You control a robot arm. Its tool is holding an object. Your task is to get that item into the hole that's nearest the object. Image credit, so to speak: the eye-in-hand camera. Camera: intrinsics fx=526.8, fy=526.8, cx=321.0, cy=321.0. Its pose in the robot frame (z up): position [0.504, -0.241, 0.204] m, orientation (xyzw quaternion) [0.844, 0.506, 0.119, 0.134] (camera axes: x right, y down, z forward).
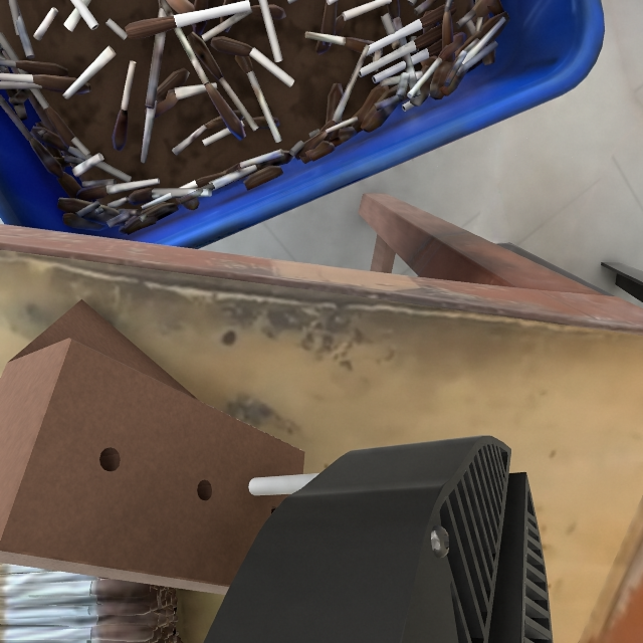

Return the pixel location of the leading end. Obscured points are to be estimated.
[254, 486]

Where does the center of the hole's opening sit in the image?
[204, 490]

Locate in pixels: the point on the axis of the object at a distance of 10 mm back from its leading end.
[281, 485]

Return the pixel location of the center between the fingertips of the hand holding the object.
[454, 471]

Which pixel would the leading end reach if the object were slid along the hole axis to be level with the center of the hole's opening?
[197, 493]

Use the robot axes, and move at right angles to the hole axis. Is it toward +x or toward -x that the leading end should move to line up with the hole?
+x

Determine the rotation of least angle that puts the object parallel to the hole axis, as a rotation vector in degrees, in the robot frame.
[-3, 0, 0]

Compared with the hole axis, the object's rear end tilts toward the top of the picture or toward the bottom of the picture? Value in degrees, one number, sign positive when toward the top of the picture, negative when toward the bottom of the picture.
-2

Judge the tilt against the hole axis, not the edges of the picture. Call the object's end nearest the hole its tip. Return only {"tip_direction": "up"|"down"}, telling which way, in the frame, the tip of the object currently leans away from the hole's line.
{"tip_direction": "up"}

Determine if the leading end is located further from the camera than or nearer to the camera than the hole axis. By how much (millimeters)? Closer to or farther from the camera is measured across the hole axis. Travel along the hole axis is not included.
2.8 mm nearer

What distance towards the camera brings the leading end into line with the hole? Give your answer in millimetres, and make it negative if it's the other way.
-2.8

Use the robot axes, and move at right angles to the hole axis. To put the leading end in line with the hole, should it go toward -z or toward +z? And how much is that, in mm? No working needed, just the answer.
2.2 mm -z

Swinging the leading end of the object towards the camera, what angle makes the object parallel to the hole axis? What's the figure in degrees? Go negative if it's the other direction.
+2

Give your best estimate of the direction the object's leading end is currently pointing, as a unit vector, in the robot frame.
[0.00, -0.87, -0.50]
